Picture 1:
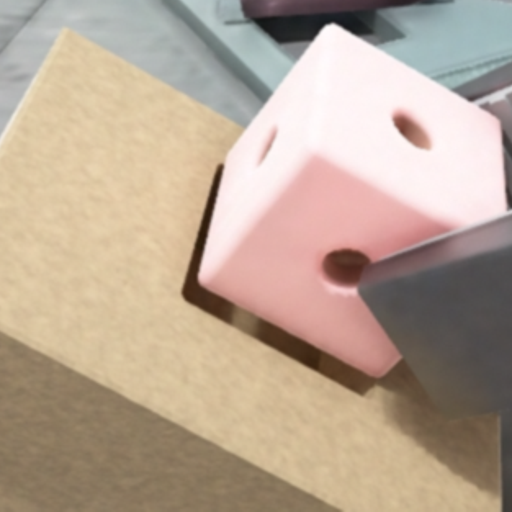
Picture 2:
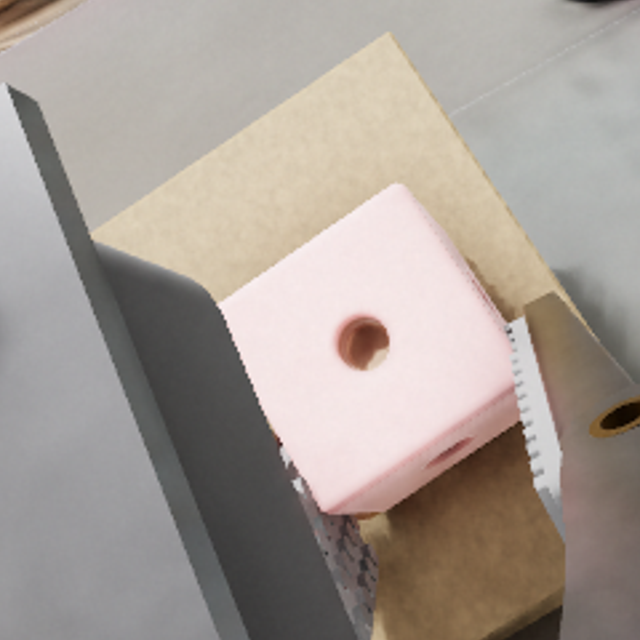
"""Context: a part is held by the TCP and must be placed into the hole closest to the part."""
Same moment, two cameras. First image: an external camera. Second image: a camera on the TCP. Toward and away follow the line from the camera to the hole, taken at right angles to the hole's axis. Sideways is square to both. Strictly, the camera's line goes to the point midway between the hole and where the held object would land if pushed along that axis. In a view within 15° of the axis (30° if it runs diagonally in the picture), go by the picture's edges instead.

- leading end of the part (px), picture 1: x=297, y=263
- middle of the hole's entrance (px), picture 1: x=291, y=274
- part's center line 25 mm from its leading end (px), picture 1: x=396, y=151
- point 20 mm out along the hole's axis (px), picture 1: x=369, y=187
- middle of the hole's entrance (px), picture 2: x=396, y=374
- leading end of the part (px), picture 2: x=412, y=367
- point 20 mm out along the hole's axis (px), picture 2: x=360, y=360
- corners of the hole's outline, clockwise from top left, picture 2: x=258, y=343, x=429, y=229, x=543, y=407, x=361, y=525
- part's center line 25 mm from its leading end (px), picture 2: x=370, y=347
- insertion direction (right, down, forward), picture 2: [0.23, 0.23, 0.95]
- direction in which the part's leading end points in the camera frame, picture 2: [0.21, 0.24, 0.95]
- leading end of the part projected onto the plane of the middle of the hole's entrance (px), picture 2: x=412, y=367
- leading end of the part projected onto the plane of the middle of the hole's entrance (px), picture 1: x=296, y=264
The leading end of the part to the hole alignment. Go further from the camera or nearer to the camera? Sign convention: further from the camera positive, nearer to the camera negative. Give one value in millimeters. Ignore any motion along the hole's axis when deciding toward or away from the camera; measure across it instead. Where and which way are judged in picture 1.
-3
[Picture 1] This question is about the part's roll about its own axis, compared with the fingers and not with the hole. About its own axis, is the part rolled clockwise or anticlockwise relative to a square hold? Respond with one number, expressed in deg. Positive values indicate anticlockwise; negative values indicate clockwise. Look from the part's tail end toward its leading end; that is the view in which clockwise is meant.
8
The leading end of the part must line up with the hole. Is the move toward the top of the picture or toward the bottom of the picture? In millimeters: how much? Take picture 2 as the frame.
down, 1 mm
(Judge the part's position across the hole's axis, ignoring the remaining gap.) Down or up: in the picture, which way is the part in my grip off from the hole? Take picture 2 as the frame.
up
